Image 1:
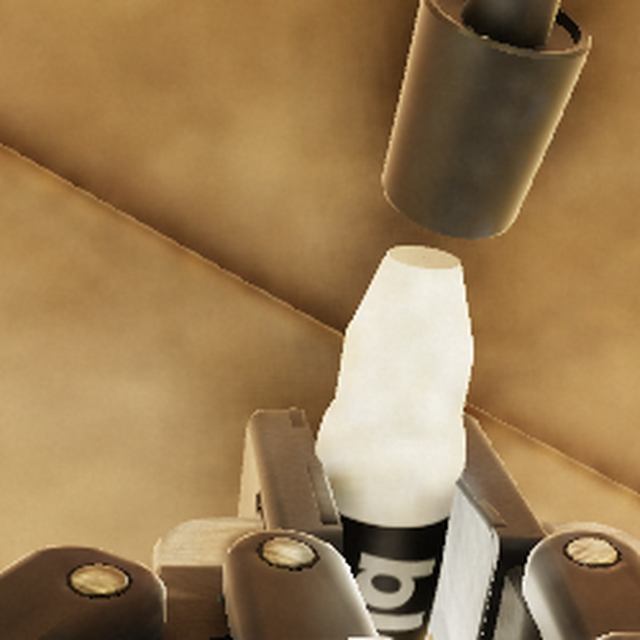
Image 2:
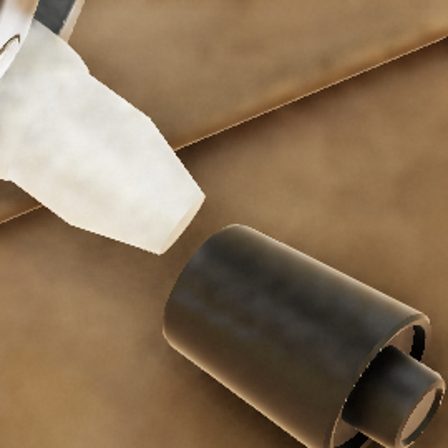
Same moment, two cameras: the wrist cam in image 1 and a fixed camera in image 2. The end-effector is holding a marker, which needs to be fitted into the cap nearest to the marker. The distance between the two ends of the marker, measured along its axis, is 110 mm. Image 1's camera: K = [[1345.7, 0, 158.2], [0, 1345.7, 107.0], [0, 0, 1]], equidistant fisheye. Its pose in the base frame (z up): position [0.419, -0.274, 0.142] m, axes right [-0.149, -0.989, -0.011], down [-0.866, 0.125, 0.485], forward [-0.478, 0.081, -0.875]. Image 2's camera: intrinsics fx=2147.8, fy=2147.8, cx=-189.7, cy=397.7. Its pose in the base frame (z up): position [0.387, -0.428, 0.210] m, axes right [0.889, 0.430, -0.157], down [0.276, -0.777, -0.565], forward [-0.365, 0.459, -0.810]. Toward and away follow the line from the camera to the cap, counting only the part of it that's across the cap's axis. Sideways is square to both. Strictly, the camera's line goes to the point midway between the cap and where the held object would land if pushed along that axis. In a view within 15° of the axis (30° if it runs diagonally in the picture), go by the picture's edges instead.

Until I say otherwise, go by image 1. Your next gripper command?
Tilt the marker's back end 10° to the left and 15° away from the viewer, pivoting on its leading end. Shift the marker 5.0 mm away from the viewer. Then slide it straight in.

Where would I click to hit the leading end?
(424, 257)

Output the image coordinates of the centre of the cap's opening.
(448, 198)

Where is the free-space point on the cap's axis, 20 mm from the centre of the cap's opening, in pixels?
(399, 339)

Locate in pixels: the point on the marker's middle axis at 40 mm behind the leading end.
(367, 574)

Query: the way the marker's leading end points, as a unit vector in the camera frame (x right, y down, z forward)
[0.10, -0.97, -0.20]

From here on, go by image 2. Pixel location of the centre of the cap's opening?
(207, 285)

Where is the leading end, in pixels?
(182, 225)

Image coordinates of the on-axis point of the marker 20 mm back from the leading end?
(38, 118)

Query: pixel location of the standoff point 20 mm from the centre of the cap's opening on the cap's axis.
(68, 200)

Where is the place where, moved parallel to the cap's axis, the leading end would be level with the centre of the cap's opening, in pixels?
(219, 247)

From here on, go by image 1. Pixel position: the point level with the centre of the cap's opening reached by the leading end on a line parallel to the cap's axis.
(437, 219)
